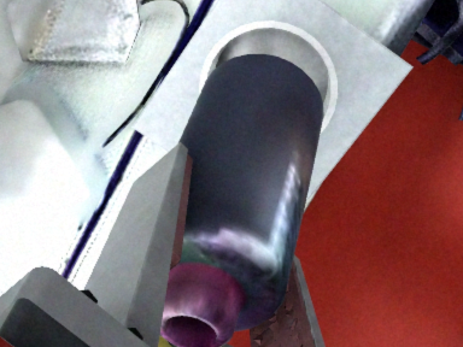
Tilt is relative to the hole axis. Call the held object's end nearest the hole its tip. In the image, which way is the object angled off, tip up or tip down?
Tip up
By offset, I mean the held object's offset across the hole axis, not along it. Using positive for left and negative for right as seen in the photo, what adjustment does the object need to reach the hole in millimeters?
-1.1 mm
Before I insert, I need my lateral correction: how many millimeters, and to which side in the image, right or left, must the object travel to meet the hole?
1.1 mm, right
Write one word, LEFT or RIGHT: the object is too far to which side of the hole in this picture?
LEFT
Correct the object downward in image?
No
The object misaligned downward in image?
Yes
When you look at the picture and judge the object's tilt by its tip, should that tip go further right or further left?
The tip should go further left.
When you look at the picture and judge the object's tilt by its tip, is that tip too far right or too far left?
The tip is too far right.
